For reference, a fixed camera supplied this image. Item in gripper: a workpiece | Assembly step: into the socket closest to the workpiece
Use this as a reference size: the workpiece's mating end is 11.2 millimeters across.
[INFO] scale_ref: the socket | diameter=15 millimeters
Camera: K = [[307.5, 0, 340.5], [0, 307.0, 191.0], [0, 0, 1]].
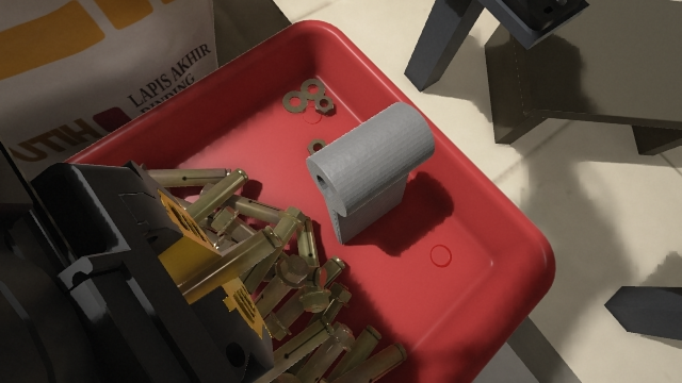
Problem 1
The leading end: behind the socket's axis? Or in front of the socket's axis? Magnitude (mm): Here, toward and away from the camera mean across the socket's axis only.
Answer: Can't tell exactly from this view: probably between 1.0 mm in front and 10.0 mm behind. I'd look again from closer, or from another side.

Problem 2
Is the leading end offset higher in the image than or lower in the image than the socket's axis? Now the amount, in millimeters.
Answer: Lower, 4.8 mm
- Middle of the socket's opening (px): [325, 188]
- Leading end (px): [275, 234]
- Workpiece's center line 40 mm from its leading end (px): [196, 290]
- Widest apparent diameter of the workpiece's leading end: 24 px
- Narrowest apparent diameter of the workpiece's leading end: 1 px
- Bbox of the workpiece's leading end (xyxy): [268, 224, 282, 244]
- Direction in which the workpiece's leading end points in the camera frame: [0.80, -0.57, 0.21]

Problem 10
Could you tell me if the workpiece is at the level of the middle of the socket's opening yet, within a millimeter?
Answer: No
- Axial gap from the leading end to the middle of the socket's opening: 30.9 mm
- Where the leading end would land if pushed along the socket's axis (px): [330, 197]
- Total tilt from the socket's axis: 2 degrees
